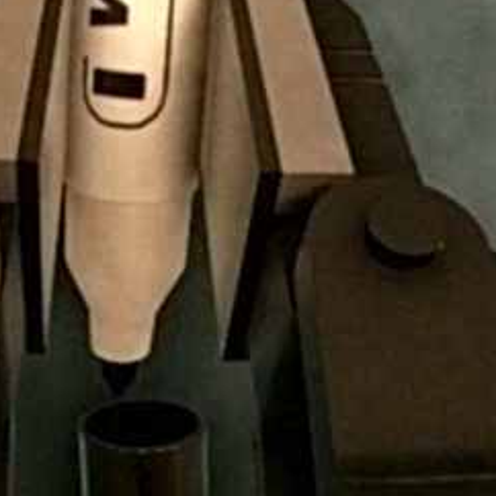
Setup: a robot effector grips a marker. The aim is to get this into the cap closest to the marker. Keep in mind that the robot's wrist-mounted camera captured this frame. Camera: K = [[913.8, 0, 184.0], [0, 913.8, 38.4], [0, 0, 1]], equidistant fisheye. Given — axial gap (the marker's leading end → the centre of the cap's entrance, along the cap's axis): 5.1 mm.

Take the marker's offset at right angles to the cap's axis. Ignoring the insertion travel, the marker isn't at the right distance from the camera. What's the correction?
Move it farther from the camera.
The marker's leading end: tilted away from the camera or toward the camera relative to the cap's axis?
away
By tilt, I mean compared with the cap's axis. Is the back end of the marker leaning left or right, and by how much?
Right, 4°
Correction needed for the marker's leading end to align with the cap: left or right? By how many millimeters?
right, 3 mm
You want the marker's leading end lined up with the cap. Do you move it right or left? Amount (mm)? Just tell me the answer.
right, 3 mm
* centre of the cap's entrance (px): (141, 422)
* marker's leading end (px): (118, 391)
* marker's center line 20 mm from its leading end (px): (126, 234)
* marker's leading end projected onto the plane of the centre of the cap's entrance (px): (119, 430)
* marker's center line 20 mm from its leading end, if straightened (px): (112, 223)
